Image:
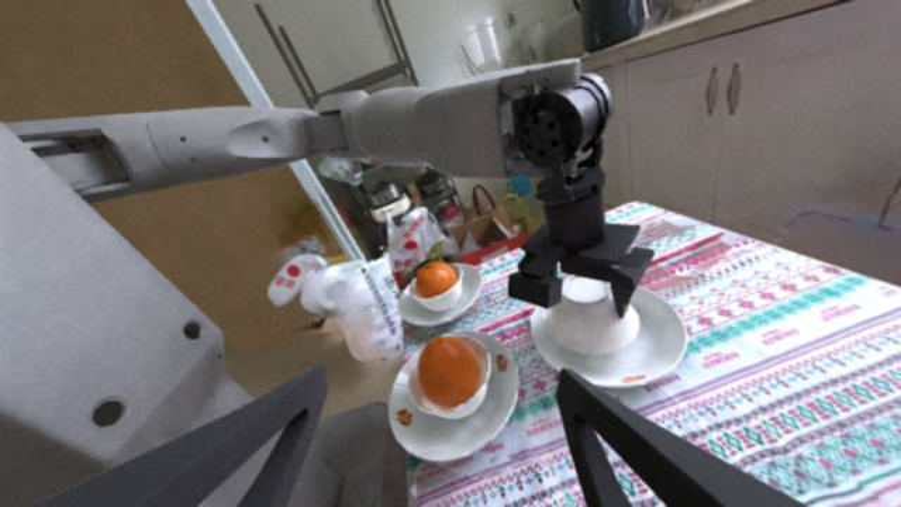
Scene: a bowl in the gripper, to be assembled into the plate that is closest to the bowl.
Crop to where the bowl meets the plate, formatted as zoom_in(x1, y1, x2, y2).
zoom_in(470, 187, 790, 507)
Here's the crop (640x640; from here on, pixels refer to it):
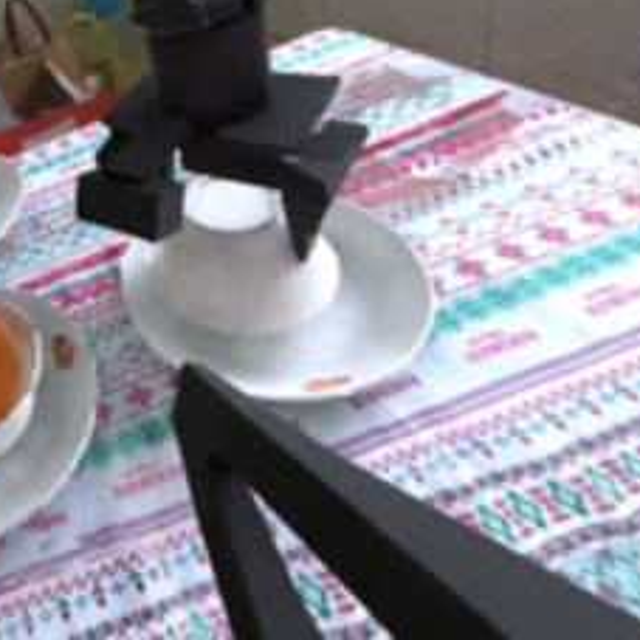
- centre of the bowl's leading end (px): (238, 264)
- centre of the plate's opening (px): (257, 271)
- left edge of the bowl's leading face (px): (151, 265)
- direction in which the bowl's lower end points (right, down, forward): [0.33, 0.82, 0.47]

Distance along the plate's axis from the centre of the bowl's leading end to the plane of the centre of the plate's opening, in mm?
Hard to tell from this far: about 0 to 21 mm. A closer look would help.
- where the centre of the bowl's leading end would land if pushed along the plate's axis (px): (239, 268)

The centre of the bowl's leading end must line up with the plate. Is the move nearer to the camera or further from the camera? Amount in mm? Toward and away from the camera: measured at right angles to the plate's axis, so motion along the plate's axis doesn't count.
Unclear from this view: probably between 8.0 mm nearer and 3.0 mm further. A closer look or another angle would help.

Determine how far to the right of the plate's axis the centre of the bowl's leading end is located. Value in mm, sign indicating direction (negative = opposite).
-10.5

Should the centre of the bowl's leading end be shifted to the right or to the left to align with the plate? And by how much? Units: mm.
right, 10.5 mm
